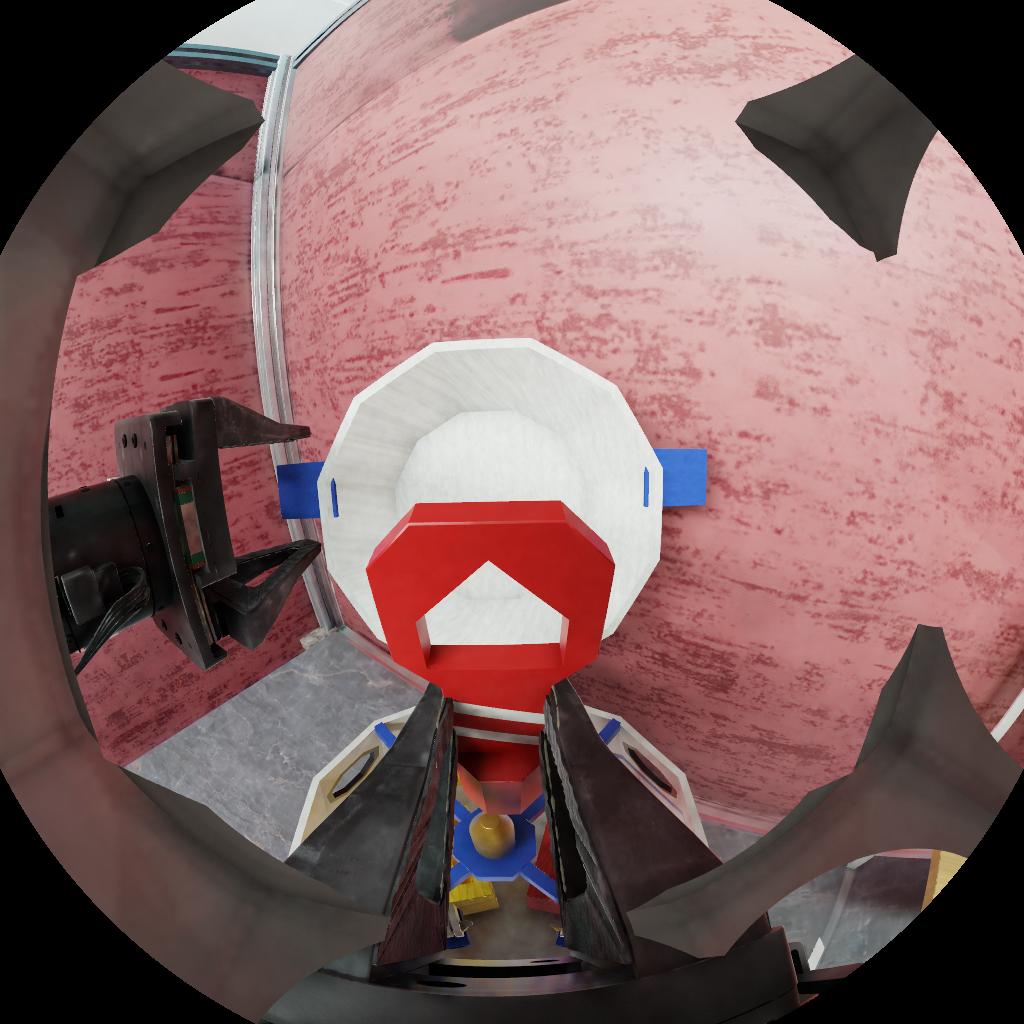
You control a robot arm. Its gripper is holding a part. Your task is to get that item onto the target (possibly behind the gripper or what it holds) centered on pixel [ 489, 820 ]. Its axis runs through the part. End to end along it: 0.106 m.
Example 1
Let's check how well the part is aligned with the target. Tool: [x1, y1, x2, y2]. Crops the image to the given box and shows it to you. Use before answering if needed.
[450, 720, 570, 840]
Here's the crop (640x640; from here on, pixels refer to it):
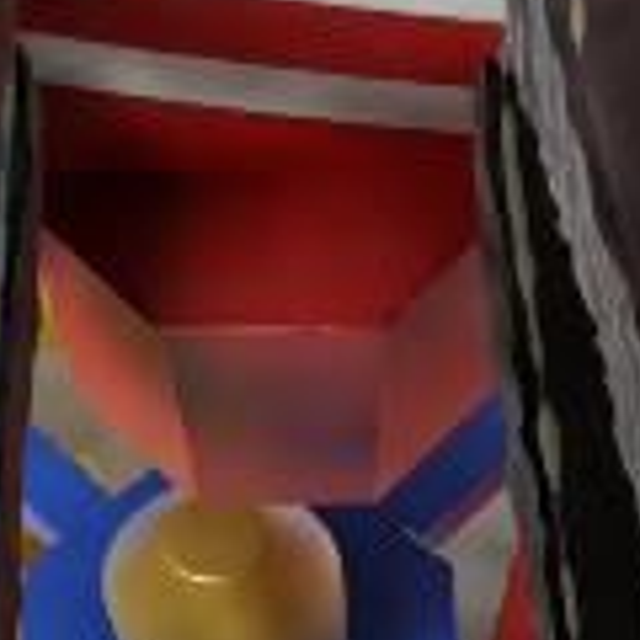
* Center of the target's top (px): [213, 538]
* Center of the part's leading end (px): [284, 327]
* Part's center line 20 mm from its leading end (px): [275, 205]
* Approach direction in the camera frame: [0.03, 0.91, 0.41]
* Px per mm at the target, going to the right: 14.8
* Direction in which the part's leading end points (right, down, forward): [0.01, 0.87, 0.49]
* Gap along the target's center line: 16.1 mm
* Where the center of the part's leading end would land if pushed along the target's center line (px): [295, 421]
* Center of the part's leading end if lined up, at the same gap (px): [194, 452]
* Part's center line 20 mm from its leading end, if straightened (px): [269, 179]
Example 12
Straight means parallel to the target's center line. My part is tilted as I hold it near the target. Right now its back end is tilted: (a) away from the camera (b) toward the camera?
b
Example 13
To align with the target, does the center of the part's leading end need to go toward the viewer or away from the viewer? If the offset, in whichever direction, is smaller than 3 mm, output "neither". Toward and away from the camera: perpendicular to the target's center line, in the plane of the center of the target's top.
Toward
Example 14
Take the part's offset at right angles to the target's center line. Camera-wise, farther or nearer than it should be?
Farther
